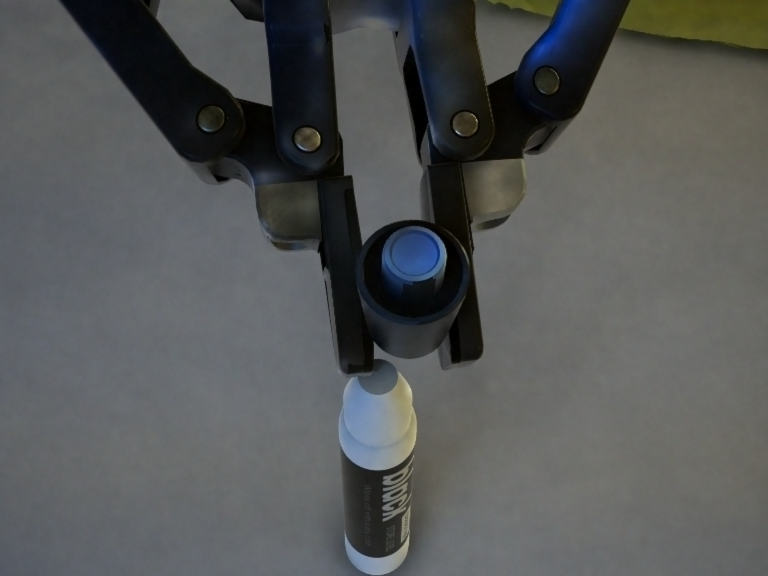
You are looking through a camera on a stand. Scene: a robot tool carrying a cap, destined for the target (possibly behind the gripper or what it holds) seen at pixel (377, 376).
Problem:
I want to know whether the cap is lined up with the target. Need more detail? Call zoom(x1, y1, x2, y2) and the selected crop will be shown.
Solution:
zoom(280, 190, 510, 420)
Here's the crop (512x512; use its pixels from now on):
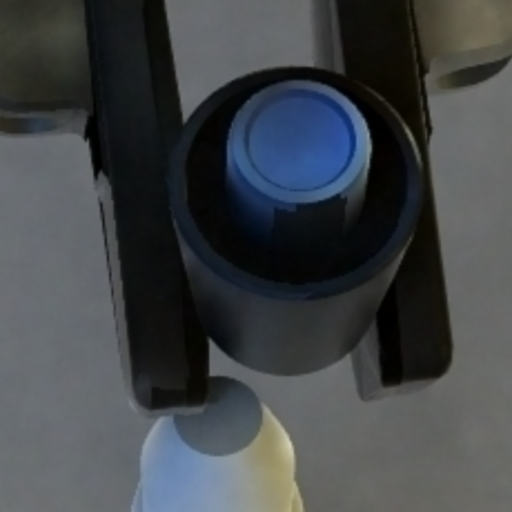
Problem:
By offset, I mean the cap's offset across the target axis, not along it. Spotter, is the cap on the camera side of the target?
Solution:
No
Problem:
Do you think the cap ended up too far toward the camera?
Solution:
No
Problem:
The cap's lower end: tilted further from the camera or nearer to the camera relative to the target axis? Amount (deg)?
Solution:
9° further
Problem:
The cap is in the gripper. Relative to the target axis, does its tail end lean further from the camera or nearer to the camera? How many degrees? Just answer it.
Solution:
9° nearer
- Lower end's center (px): (285, 291)
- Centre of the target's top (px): (218, 415)
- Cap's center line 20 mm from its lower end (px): (294, 198)
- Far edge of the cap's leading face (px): (287, 206)
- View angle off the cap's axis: 21°
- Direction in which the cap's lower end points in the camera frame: [-0.01, 0.38, 0.92]
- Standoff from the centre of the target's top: 16.5 mm
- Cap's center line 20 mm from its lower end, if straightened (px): (292, 161)
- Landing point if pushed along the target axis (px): (280, 382)
